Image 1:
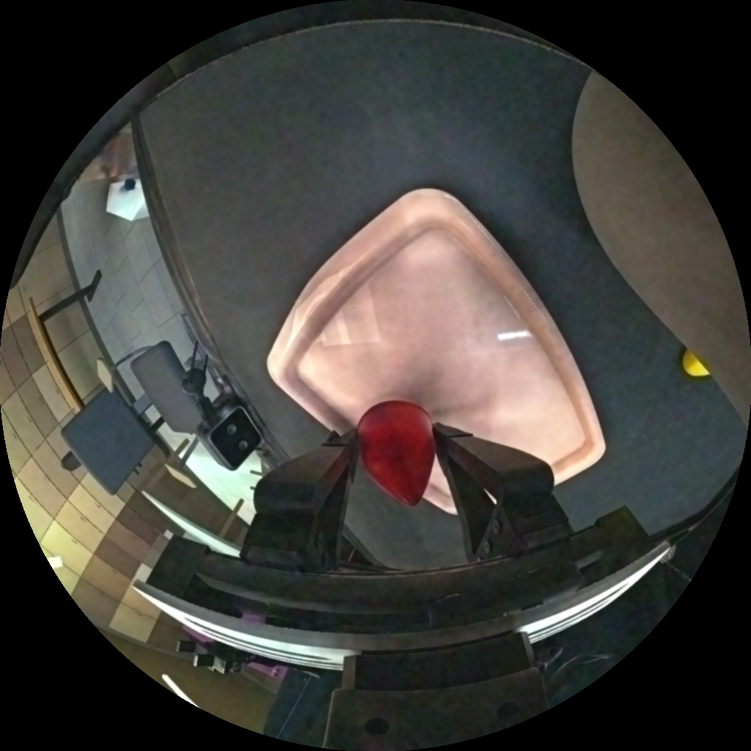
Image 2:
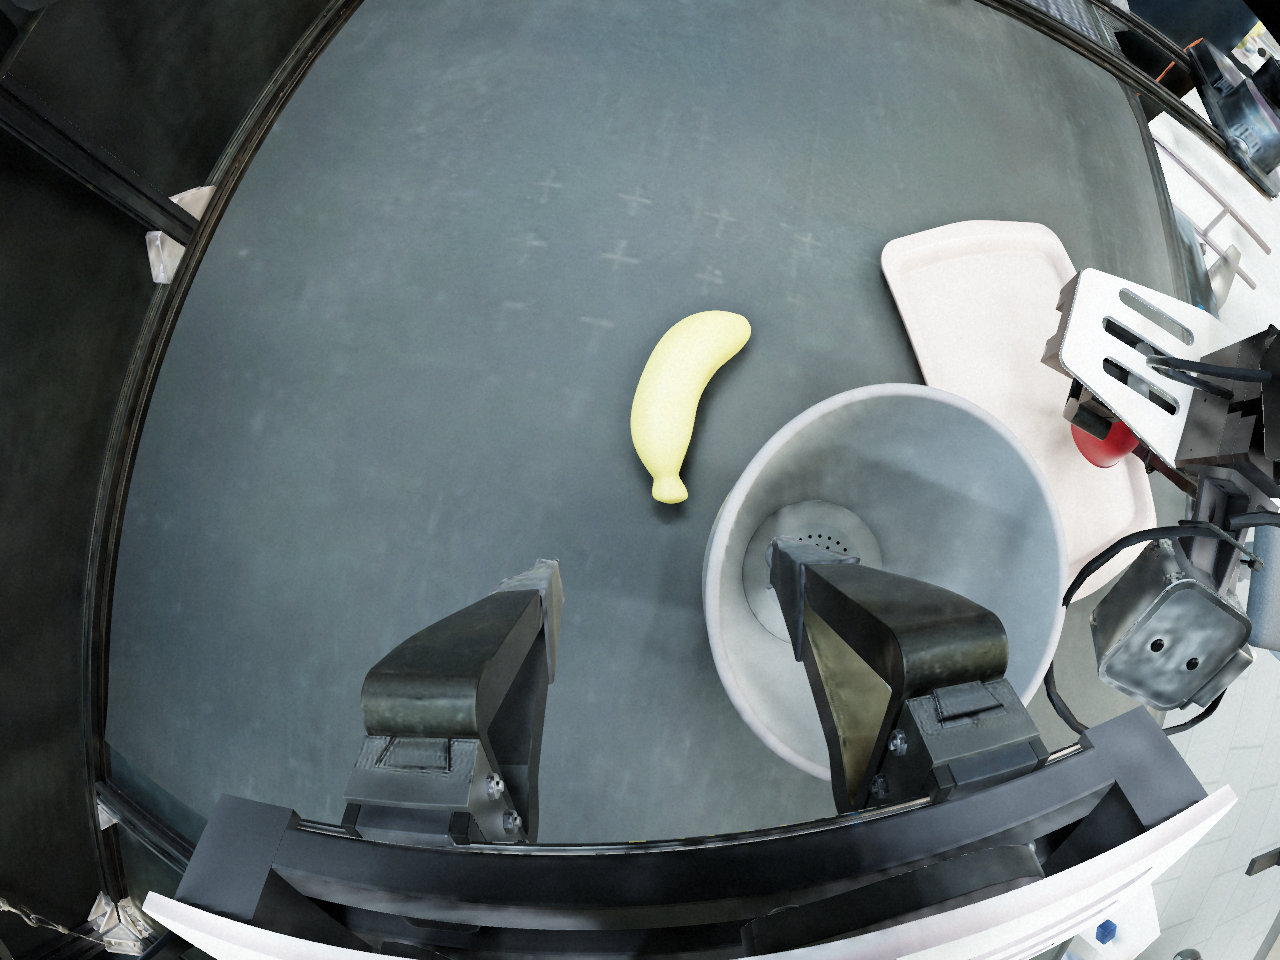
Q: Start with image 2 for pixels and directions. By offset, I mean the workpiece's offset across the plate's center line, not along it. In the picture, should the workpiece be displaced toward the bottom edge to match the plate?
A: No

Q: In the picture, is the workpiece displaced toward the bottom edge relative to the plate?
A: Yes

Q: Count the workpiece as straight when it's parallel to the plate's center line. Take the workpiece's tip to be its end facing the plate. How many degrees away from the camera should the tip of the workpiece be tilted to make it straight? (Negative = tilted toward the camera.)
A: -11°

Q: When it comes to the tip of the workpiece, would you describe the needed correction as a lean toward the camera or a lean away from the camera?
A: Toward

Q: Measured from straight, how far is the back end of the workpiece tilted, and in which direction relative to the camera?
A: 11°, toward the camera

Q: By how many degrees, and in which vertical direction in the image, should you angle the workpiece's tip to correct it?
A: 10° up

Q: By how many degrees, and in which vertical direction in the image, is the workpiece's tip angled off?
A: 10° down

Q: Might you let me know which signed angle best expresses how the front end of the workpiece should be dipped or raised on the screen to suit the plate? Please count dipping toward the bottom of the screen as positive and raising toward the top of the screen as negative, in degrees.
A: -10°

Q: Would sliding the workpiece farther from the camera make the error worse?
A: Yes

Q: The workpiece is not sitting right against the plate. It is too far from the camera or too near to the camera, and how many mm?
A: Too far from the camera, by 22.0 mm.

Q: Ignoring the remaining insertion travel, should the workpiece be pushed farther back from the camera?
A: No.
